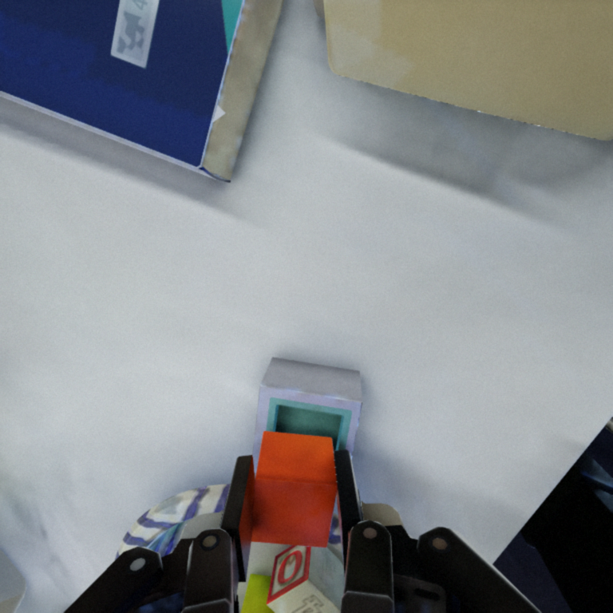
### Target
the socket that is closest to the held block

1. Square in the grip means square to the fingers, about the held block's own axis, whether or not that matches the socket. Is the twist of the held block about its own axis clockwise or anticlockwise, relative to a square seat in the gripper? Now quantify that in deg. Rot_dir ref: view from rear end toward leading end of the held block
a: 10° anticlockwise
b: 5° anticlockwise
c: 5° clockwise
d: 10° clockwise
d
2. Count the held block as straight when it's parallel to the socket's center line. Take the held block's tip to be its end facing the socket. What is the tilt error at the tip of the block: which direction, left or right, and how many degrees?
Left, 6°
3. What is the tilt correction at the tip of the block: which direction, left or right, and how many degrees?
Right, 6°
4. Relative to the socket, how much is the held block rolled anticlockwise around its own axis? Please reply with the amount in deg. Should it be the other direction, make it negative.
1
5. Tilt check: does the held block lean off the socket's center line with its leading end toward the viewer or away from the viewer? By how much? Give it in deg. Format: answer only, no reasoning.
1° toward
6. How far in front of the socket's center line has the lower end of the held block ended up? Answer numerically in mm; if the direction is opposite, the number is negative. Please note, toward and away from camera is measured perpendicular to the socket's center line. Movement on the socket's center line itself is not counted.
-7.1
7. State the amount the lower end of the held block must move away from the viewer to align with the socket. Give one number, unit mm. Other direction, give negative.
-7.1
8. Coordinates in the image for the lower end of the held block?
(294, 461)
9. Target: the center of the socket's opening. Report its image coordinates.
(305, 439)
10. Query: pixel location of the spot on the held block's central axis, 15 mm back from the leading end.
(293, 486)
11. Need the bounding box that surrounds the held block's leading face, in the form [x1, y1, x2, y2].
[257, 429, 332, 491]
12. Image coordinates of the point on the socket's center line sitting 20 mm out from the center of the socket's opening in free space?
(301, 467)
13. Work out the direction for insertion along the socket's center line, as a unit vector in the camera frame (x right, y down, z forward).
[0.09, -0.26, 0.96]
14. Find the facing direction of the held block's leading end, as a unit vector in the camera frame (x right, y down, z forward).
[-0.01, -0.28, 0.96]
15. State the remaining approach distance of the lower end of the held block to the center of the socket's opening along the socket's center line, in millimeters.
7.7 mm
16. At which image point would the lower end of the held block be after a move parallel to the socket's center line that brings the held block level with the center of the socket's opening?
(296, 451)
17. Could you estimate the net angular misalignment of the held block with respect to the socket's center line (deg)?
6
